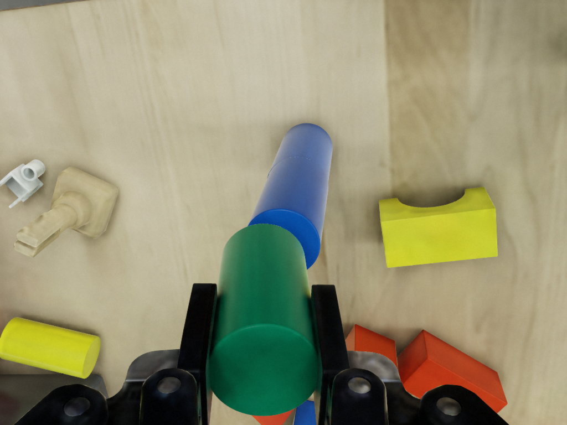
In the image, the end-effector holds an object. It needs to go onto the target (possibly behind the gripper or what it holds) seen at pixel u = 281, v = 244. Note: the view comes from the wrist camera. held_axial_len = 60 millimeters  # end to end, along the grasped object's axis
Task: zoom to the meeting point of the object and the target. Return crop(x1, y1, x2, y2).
crop(140, 130, 420, 410)
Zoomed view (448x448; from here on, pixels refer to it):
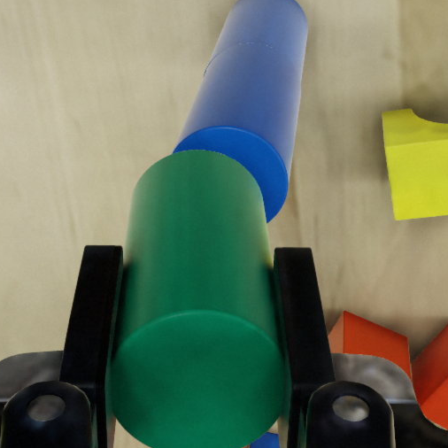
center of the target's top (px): (226, 182)
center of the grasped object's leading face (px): (197, 209)
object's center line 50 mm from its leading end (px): (198, 351)
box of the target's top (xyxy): [166, 127, 287, 235]
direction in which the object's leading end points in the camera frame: [-0.04, -0.40, 0.92]
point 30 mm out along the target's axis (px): (208, 250)
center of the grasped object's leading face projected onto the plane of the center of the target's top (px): (208, 173)
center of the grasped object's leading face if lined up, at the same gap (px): (216, 218)
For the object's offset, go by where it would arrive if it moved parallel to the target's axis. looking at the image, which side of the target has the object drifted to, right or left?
left
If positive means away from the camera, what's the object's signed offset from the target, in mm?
-1.0 mm
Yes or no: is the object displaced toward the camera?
Yes
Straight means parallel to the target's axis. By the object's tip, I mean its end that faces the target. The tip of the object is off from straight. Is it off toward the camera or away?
away
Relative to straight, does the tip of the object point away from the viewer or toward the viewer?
away
